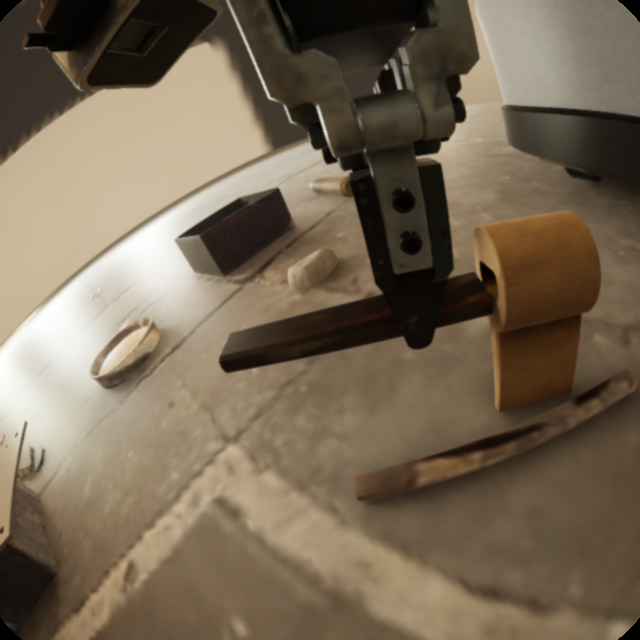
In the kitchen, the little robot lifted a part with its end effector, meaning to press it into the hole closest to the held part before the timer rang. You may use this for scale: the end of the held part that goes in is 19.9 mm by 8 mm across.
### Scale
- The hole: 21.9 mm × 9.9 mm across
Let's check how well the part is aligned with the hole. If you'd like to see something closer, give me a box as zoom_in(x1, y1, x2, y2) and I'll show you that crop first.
zoom_in(310, 200, 540, 430)
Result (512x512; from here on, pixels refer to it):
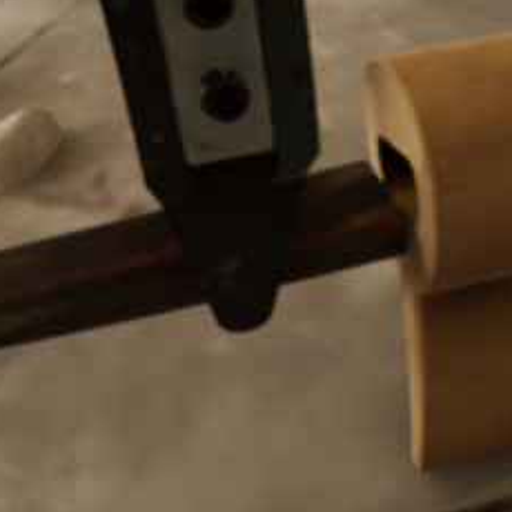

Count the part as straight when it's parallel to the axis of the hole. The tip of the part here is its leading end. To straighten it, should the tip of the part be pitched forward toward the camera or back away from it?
The tip should be pitched forward toward the camera.

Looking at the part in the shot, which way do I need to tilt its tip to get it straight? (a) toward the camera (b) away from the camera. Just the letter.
a

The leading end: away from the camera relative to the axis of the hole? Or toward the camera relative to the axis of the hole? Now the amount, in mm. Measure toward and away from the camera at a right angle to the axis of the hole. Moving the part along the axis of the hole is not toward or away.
away, 2.9 mm

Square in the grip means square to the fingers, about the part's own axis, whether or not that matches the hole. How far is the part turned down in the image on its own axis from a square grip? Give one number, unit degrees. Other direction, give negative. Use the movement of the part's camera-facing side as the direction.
+1

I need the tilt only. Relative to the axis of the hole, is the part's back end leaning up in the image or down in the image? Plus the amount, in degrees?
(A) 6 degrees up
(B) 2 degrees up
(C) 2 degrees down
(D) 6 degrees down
C

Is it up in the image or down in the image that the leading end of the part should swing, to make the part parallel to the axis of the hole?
down

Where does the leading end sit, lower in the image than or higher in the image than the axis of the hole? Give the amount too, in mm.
lower, 3.8 mm

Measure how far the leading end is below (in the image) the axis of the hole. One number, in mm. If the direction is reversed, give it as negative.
+3.8

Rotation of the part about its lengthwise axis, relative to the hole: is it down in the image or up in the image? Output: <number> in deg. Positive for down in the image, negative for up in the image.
+15

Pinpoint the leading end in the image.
[384, 204]

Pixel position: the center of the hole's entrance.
[397, 176]

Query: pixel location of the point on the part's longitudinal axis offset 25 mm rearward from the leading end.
[236, 240]

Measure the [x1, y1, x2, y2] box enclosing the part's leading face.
[363, 161, 408, 253]

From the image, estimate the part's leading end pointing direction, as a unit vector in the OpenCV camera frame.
[0.94, -0.23, -0.26]

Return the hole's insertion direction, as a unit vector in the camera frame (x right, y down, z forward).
[0.92, -0.19, -0.33]

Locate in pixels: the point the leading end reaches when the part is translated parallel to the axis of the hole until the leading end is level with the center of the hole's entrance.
[398, 201]

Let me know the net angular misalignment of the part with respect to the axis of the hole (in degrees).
5 degrees
